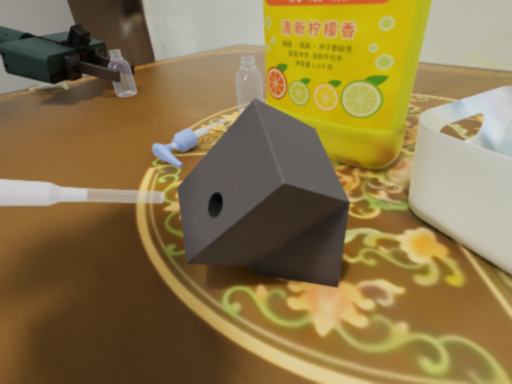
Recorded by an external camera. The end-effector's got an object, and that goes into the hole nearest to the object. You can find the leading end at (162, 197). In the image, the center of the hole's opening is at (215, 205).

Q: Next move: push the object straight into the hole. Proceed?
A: Not yet. Swing the object's rear end 8.3° up in the image and 3.2° toward the camera, pivoting on its leading end. Move the object 3.3 mm away from the camera. Then slide it straight in.

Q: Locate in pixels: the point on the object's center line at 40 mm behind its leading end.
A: (41, 193)

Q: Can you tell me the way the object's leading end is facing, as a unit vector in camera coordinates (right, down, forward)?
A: [0.80, 0.04, 0.60]

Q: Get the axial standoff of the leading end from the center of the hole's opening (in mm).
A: 27.7 mm

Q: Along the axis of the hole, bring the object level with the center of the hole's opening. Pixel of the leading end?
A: (218, 207)

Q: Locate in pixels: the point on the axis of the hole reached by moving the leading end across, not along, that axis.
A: (159, 194)

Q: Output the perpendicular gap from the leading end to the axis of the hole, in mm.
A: 3.5 mm
